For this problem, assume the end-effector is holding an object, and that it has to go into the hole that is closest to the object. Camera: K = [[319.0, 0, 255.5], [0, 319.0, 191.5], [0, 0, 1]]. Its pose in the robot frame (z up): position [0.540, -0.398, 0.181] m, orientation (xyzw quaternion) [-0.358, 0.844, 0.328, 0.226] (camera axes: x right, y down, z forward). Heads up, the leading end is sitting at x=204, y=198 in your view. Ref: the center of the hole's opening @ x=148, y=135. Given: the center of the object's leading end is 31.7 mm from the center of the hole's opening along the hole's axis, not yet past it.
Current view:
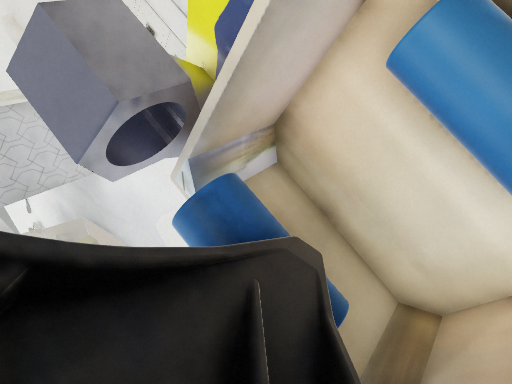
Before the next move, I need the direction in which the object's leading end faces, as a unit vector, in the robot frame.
[1.00, 0.01, 0.00]
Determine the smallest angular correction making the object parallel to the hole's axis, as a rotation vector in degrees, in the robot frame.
[0, 0, -1]
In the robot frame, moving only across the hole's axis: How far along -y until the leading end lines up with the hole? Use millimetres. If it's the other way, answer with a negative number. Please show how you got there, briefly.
Move right ≈ -1.3 mm, along [0.00, -0.58, -0.82]
Move farther from the camera ≈ -1.5 mm, along [0.00, 0.82, -0.58]
y: -1.3 × -0.58 + -1.5 × 0.82 = -0.5 mm
So: 0.5
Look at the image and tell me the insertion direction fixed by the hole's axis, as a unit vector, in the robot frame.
[1.00, 0.00, 0.00]
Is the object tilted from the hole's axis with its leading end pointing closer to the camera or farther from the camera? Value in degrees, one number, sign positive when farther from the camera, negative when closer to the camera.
1
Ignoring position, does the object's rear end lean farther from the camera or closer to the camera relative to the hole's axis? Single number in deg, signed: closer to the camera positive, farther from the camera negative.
1
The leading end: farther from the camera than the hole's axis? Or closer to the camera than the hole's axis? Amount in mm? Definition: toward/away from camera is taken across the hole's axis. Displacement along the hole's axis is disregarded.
1.5 mm farther
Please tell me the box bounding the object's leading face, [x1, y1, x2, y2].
[170, 171, 235, 225]
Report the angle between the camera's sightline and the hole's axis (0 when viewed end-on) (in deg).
62
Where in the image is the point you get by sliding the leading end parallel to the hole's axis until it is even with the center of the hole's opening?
x=152, y=135
